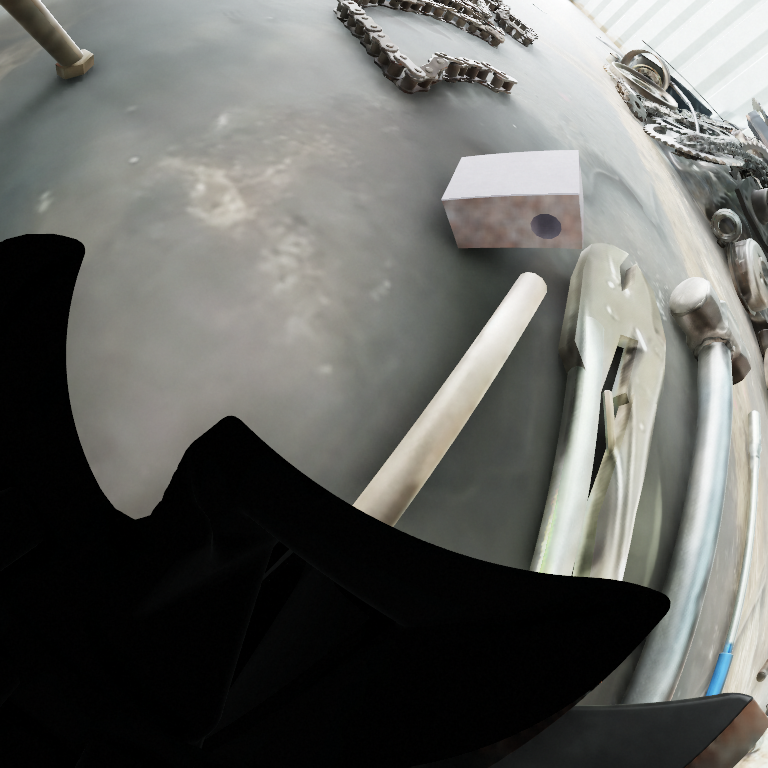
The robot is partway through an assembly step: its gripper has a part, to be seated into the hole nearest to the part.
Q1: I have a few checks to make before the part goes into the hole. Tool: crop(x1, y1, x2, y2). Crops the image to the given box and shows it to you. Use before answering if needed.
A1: crop(410, 170, 630, 390)
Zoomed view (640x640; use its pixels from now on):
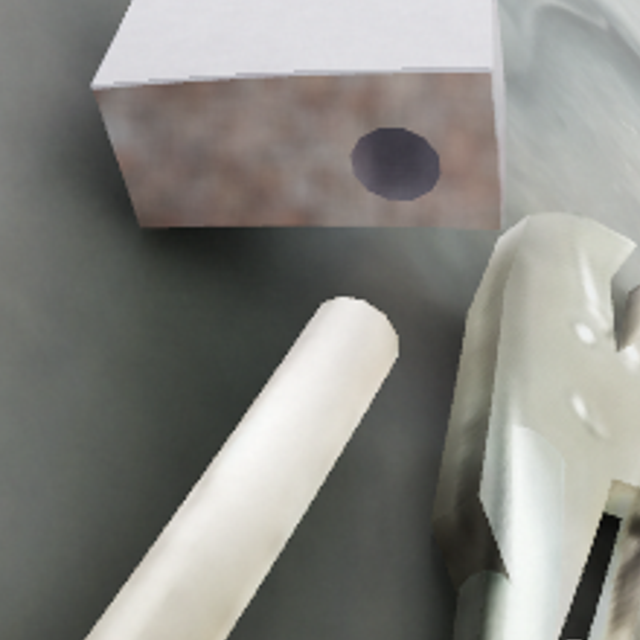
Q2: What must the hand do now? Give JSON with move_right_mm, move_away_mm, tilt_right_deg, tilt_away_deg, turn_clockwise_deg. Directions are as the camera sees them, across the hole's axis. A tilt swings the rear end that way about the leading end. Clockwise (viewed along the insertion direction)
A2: {"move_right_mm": 1.3, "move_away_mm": -4.1, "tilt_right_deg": 15, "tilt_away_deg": 4, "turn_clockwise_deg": 0}
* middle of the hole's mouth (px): (395, 164)
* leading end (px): (359, 329)
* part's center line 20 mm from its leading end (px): (286, 444)
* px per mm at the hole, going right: 8.2
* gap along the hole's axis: 25.6 mm
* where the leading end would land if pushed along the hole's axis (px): (381, 188)
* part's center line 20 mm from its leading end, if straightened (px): (334, 470)
